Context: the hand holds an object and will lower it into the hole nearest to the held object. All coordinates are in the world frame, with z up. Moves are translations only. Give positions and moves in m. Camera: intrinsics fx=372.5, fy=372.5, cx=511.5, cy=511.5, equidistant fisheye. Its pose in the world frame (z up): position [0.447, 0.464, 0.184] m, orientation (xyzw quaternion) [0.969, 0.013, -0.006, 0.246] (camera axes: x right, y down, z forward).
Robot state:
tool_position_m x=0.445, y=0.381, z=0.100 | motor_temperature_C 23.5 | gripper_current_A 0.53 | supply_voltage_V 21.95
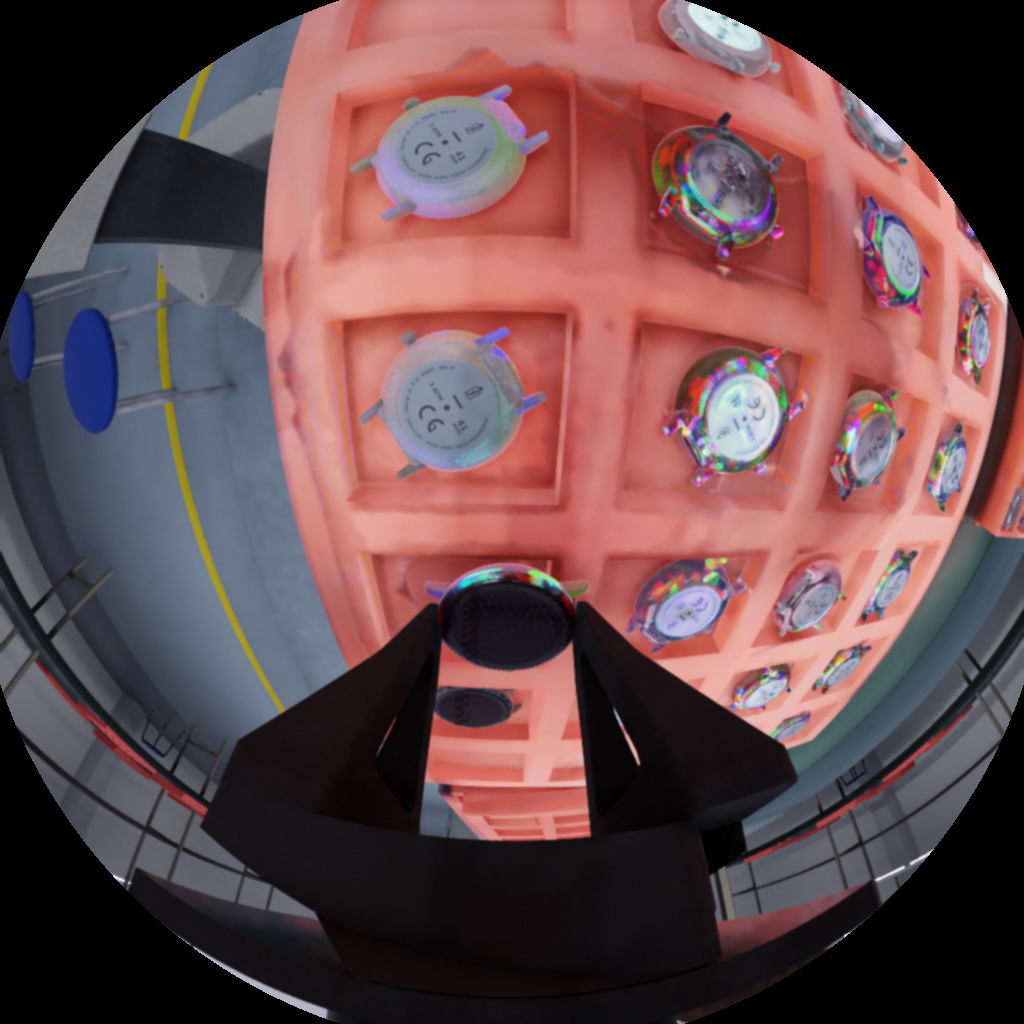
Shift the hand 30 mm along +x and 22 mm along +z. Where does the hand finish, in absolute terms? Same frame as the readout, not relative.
x=0.475, y=0.381, z=0.122

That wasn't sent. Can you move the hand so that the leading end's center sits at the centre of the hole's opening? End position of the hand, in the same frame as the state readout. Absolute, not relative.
x=0.425, y=0.365, z=0.089
